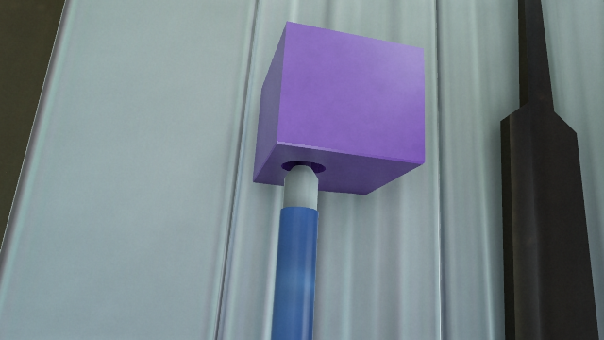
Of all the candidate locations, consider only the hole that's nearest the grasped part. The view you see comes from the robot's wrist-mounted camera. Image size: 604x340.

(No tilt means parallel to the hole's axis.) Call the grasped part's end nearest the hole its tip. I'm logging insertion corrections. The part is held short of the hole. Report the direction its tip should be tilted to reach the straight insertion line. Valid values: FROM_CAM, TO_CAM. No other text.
TO_CAM
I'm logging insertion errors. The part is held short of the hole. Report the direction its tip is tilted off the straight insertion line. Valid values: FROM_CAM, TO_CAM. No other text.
FROM_CAM
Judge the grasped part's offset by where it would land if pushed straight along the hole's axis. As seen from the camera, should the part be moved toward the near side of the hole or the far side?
far
